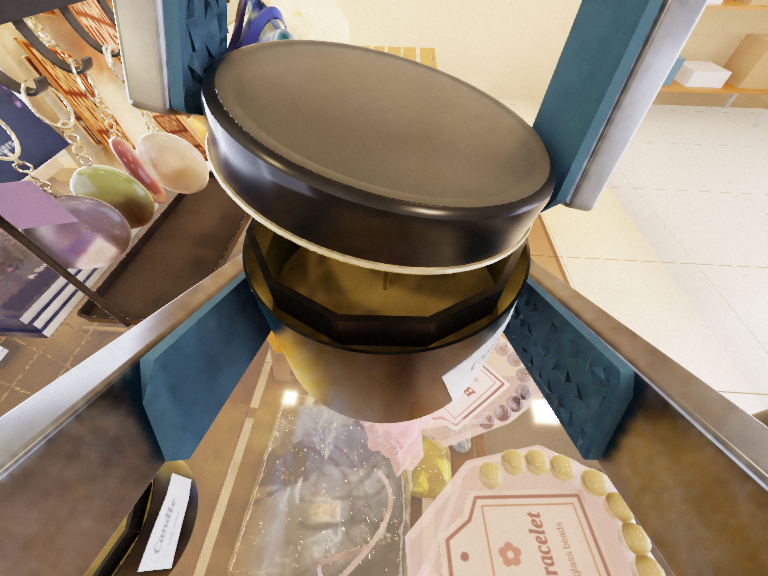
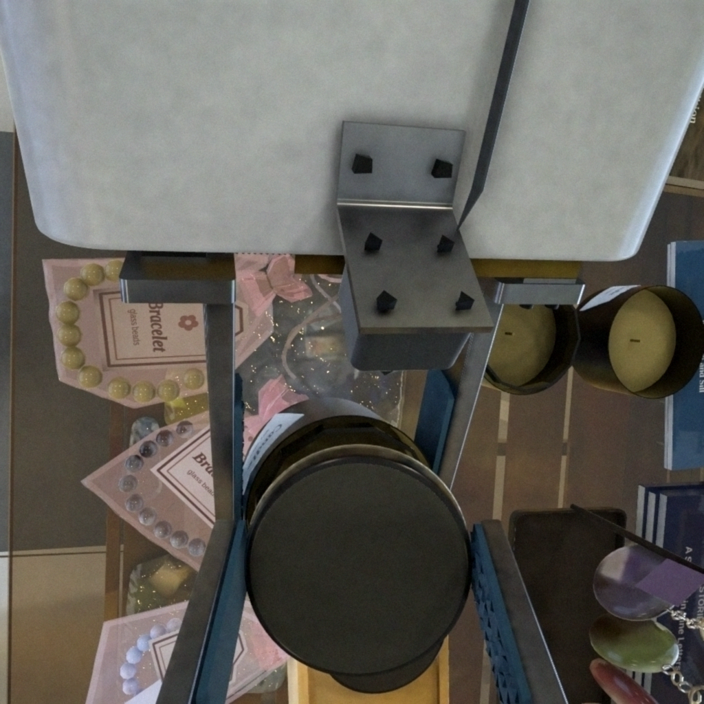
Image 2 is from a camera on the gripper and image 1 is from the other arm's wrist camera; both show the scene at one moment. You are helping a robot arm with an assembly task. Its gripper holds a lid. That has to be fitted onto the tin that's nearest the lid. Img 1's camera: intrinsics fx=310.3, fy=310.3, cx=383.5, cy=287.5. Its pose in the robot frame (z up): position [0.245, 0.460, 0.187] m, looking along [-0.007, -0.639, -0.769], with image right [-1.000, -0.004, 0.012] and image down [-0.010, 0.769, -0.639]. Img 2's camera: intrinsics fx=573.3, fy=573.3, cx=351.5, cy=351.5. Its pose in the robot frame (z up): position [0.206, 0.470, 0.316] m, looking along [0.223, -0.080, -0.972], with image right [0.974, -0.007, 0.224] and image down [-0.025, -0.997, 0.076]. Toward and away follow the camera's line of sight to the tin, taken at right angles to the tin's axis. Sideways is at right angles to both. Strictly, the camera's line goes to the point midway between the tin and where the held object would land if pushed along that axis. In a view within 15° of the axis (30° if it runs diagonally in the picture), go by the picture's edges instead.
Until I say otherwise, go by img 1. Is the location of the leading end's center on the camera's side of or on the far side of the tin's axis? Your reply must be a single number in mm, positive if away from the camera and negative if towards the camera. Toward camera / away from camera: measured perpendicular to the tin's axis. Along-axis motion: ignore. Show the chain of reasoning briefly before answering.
Img 1: leading end at (384, 155), tin at (386, 212)
Img 2: leading end at (357, 554), tin at (349, 517)
Let g be the gap along the axis, d the offset away from img 1's camera, and s the offset to the right in img 1
s ≈ -0.6 mm
In img 1 it looks 11.8 mm out along the axis: 0.8 g + 0.6 d = 11.8
In img 2 it looks -3.6 mm across the axis (right is positive): -0.51 d - 0.86 s = -3.6
Solving: g = 8.7 mm, d = 8.1 mm
Final answer: +8.1
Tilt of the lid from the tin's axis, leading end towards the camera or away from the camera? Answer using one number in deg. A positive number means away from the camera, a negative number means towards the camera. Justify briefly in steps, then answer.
Leading end at (384, 155)
10 mm back along its center line: (396, 106)
If it were straight, that would be at (385, 104)
The difference has a component of 0.2 px towards the camera
At about 2.07 px/mm, that's 0.2 / 2.07 = 0.1 mm
Its back end leans asin(0.1 / 10) = 1° that way, so its leading end points away from the camera
Final answer: +1
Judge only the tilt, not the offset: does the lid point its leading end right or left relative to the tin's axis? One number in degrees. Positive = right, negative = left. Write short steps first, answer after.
Leading end at (384, 155)
10 mm back along its center line: (396, 106)
If it were straight, that would be at (385, 104)
The difference has a component of 11.3 px right
At about 5.28 px/mm, that's 11.3 / 5.28 = 2.1 mm
Its back end leans asin(2.1 / 10) = 12° that way, so its leading end points left
Final answer: -12
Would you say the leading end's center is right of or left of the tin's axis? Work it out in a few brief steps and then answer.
Leading end at (384, 155), tin at (386, 212)
Gap along the axis ≈ 8.6 mm
Pushed straight on, it lands at (384, 191)
Its miss has a component of 2.7 px left
Scale that way ≈ 4.4 px/mm
Offset = 2.7 / 4.4 = 0.6 mm
Final answer: Left
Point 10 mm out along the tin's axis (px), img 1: (387, 169)
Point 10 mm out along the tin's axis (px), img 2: (357, 529)
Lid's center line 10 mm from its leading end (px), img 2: (358, 569)
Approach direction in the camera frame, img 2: [-0.22, -0.08, 0.97]
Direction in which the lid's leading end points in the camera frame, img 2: [-0.01, -0.07, 1.00]
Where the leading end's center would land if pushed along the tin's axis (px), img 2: (351, 542)
